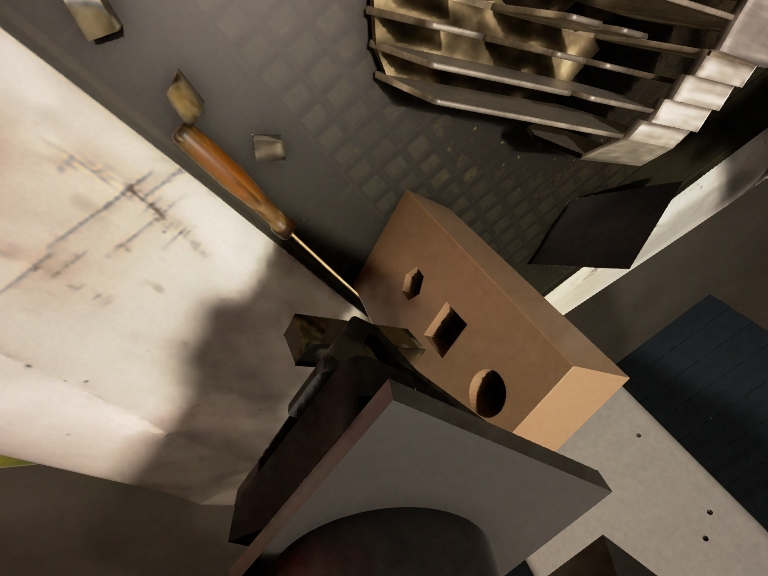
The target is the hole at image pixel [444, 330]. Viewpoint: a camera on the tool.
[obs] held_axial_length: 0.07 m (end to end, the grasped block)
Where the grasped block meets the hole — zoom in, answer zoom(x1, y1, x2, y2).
zoom(200, 240, 490, 530)
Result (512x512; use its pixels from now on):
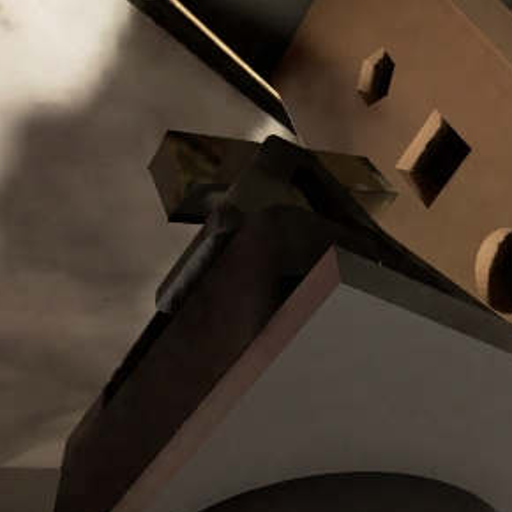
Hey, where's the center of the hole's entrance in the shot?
(430, 158)
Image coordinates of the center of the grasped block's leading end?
(366, 198)
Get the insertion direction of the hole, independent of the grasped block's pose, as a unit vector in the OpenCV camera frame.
[0.82, 0.23, 0.53]
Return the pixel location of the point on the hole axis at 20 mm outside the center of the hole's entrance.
(377, 146)
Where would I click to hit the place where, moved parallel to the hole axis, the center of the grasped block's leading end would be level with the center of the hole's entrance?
(394, 203)
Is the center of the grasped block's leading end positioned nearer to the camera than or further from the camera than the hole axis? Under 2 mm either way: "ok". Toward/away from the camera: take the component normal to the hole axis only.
Further
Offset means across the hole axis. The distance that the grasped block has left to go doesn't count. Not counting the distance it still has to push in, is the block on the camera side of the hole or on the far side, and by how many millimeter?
On the far side, 12 mm.
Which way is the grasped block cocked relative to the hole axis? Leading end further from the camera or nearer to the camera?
Further
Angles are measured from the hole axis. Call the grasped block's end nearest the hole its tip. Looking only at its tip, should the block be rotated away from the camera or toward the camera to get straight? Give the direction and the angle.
Toward the camera, 11°
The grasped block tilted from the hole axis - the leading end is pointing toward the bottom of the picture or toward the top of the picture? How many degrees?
Up, 2°
